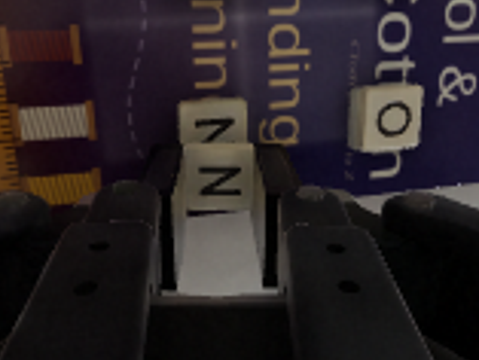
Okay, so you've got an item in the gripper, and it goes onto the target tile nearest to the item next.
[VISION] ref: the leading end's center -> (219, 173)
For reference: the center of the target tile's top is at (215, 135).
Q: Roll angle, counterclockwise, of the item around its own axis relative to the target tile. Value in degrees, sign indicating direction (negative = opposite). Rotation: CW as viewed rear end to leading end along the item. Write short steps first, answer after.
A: Across its leading end, its midline runs from (185, 173) to (254, 173)
Matched to the target tile, that would run from (185, 174) to (254, 173)
So it's rolled about 1° clockwise
Final answer: -1

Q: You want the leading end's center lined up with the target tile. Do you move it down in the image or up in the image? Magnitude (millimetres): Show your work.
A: Leading end at (219, 173), target tile at (215, 135)
Gap along the axis ≈ 5.4 mm
Pushed straight on, it lands at (215, 168)
Its miss has a component of 33.0 px down in the image
Scale that way ≈ 3.38 px/mm
Offset = 33.0 / 3.38 = 9.8 mm
Final answer: 9.8 mm up

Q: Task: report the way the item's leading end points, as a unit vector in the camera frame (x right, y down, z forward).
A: [-0.05, -0.45, 0.89]
